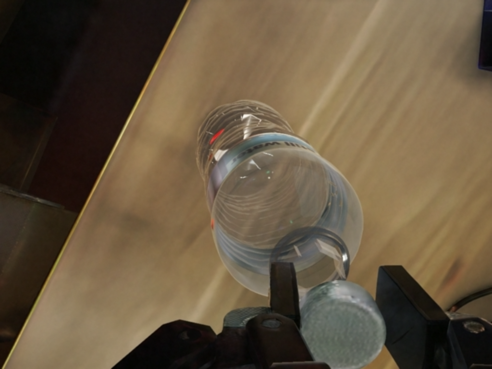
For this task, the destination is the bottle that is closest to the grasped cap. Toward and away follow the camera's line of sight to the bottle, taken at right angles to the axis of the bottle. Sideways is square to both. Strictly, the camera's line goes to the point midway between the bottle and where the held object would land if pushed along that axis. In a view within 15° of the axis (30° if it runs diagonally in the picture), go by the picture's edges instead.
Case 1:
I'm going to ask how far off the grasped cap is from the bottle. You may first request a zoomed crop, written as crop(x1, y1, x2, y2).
crop(220, 199, 390, 369)
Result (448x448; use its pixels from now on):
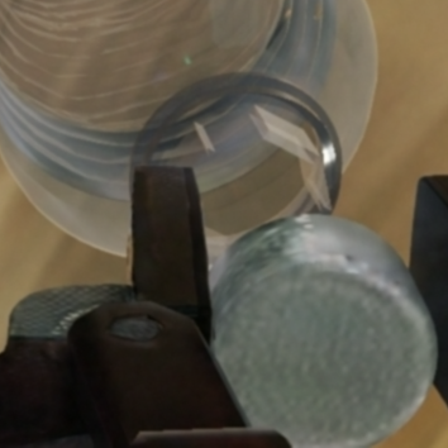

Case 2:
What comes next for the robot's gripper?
Tilt the grasped cap's back end 6° right, pivoting on its leading end. Move the grasped cap 3.0 mm to the near side. Then slide it straight on.
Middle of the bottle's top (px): x=253, y=205
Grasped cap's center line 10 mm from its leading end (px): x=323, y=365
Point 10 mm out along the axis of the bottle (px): x=273, y=244
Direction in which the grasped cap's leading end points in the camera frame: [-0.03, -0.35, 0.94]
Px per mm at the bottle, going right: 7.7
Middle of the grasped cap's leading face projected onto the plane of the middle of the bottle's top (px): x=260, y=223
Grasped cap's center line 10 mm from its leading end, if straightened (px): x=332, y=363
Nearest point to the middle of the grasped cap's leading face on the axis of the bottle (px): x=298, y=292
